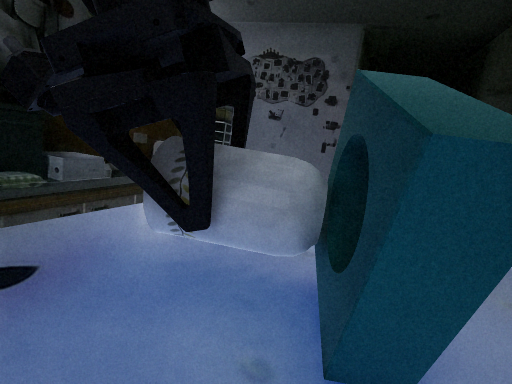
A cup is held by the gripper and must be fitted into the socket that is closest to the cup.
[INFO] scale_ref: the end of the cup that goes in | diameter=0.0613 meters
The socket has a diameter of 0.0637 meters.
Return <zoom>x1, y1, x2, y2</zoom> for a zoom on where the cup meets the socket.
<zoom>90, 84, 390, 384</zoom>
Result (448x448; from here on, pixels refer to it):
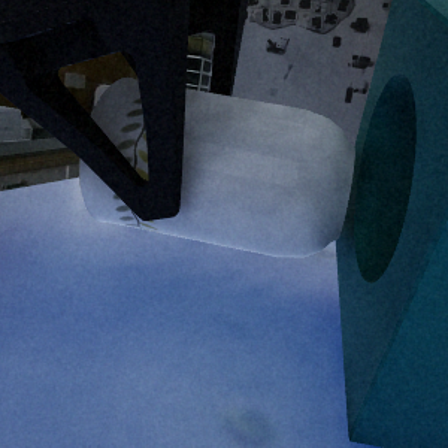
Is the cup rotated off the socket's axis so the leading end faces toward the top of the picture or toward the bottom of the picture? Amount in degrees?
2.2° down
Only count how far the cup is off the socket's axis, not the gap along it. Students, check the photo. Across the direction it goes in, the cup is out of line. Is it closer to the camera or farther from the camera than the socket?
Farther
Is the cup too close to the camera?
No.
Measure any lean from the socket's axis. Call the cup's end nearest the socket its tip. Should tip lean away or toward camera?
away
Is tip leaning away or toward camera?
toward
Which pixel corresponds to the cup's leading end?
(345, 193)
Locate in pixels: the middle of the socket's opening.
(378, 177)
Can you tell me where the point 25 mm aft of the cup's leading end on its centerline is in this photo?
(284, 181)
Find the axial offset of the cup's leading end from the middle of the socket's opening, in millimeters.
2.6
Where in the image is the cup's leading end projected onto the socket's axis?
(370, 176)
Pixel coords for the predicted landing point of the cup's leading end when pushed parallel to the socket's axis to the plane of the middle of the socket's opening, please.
(351, 194)
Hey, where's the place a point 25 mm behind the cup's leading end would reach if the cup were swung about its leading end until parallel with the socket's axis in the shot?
(283, 183)
